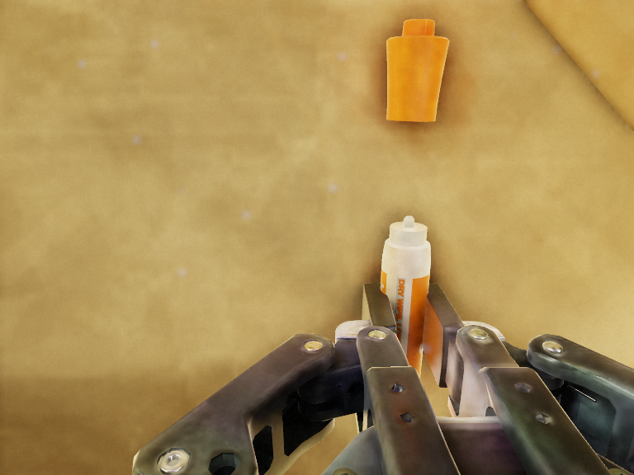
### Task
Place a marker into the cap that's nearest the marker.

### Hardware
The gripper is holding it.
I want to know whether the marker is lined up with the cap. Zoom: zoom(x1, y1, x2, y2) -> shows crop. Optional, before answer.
zoom(280, 90, 530, 340)
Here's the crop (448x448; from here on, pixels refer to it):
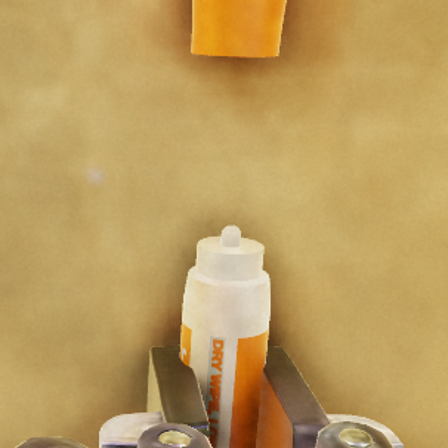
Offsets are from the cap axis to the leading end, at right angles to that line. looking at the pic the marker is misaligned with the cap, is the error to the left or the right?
to the right
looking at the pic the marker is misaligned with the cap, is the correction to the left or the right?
to the left
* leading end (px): [232, 225]
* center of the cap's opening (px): [234, 53]
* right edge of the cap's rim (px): [274, 55]
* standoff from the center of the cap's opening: 32.0 mm
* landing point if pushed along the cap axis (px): [248, 54]
